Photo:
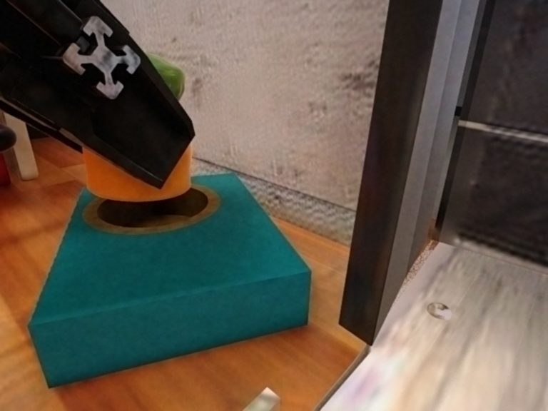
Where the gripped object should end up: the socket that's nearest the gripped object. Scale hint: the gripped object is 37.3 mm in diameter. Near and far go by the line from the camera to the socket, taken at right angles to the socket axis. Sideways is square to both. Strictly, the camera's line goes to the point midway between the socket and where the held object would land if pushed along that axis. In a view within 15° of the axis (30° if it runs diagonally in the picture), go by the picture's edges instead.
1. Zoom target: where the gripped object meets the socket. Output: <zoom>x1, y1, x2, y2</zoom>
<zoom>30, 110, 250, 330</zoom>
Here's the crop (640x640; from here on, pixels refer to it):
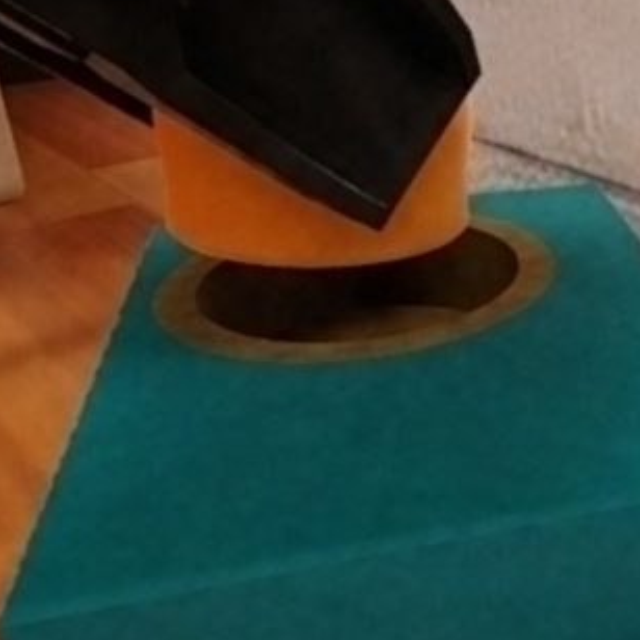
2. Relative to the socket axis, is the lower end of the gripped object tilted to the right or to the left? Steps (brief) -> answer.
Lower end at (324, 221)
10 mm back along its center line: (321, 147)
If it were straight, that would be at (314, 148)
The difference has a component of 7.6 px to the right
At about 8.36 px/mm, that's 7.6 / 8.36 = 0.9 mm
Its tail end leans asin(0.9 / 10) = 5° that way, so its lower end points to the left
So: Left
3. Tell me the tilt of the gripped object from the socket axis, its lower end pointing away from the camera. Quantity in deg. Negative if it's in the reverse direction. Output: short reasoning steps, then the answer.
If it were straight, the gripped object would be seen about 70° from end-on
It's seen about 73° from end-on
Its tail end leans 73 - 70 = 3° further from the camera, so its lower end points nearer to the camera
So: -3
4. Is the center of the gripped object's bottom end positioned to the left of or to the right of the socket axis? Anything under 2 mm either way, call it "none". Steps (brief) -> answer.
Lower end at (324, 221), socket at (363, 272)
Gap along the axis ≈ 8.0 mm
Pushed straight in, it lands at (332, 277)
Its miss has a component of 31.6 px to the left
Scale that way ≈ 7.84 px/mm
Offset = 31.6 / 7.84 = 4.0 mm
So: Left
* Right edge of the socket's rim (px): (517, 254)
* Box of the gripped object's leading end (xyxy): [166, 184, 468, 269]
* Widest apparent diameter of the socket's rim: 325 px
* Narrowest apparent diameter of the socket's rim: 118 px
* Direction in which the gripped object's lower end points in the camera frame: [-0.09, 0.94, 0.34]
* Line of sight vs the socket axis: 68 deg
